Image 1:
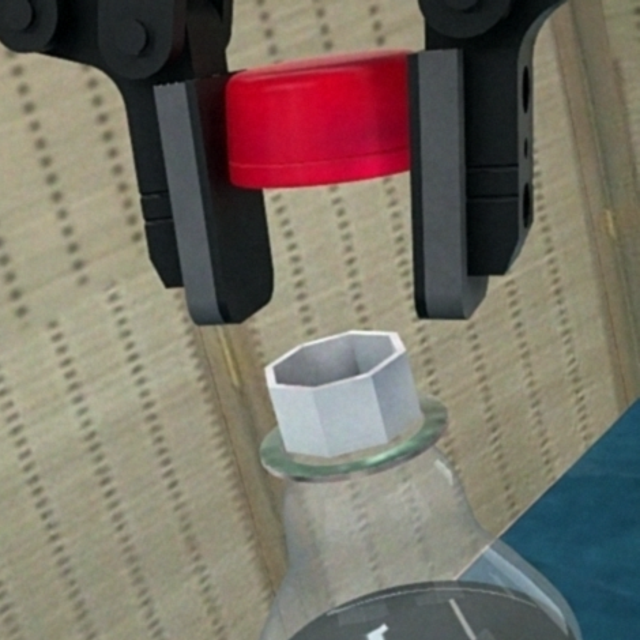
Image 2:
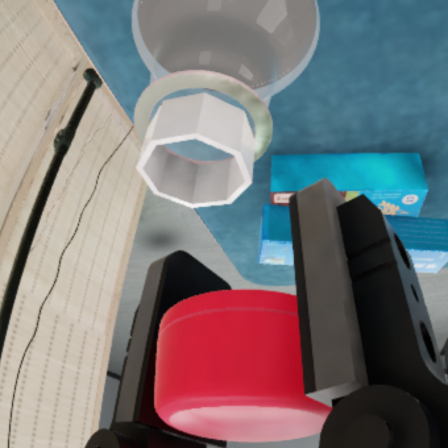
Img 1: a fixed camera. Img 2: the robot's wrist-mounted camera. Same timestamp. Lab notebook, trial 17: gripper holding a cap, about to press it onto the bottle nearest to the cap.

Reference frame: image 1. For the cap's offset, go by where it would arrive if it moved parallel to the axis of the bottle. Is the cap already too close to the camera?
Yes
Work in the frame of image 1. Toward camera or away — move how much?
12 mm away from the camera.
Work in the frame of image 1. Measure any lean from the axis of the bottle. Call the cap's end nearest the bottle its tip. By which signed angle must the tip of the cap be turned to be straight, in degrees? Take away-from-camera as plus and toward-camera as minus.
+4°
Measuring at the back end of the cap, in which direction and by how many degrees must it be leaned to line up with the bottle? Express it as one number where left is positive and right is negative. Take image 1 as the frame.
+9°
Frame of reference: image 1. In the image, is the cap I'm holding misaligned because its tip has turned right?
No
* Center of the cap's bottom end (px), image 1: [332, 170]
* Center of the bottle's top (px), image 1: [333, 359]
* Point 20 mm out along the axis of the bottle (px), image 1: [304, 249]
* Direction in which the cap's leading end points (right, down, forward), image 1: [0.14, 0.95, 0.28]
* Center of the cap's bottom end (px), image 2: [250, 336]
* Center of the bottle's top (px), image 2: [193, 174]
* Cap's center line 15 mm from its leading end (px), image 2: [248, 420]
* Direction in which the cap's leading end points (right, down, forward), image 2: [-0.02, -0.72, 0.69]
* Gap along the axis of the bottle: 34 mm
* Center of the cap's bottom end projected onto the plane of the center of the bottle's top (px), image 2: [258, 178]
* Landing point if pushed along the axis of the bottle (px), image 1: [382, 373]
